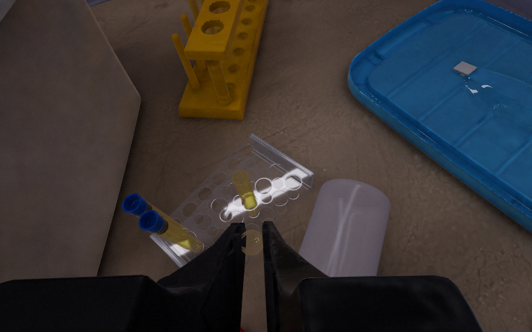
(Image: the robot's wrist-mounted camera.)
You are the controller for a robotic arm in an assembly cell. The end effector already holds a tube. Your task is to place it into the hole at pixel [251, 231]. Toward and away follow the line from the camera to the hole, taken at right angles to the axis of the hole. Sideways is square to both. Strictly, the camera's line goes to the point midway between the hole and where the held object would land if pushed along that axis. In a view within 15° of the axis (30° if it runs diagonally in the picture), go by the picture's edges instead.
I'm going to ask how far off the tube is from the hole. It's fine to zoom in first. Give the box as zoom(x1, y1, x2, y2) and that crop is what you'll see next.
zoom(210, 190, 310, 290)
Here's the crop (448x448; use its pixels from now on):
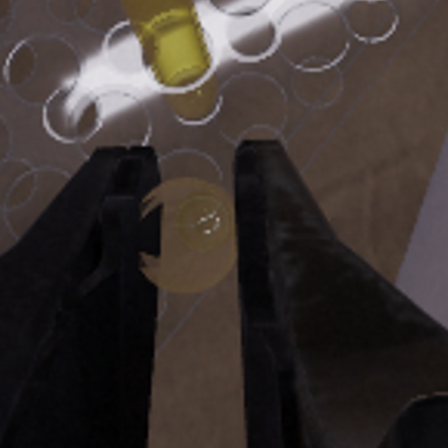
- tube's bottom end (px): [207, 219]
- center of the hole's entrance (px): [184, 187]
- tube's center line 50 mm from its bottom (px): [195, 228]
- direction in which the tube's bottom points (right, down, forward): [0.00, 0.24, 0.97]
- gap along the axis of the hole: 11 mm
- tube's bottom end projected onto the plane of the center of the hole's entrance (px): [214, 235]
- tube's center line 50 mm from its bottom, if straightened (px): [163, 125]
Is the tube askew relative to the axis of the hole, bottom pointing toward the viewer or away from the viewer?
away
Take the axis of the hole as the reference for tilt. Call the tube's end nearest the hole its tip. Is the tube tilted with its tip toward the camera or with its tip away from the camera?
It's tilted 15.7° with its tip away from the camera.
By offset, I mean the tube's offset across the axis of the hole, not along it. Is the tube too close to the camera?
Yes.
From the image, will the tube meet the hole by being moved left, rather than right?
Yes
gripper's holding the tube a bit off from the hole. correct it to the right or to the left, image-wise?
to the left
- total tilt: 15.8°
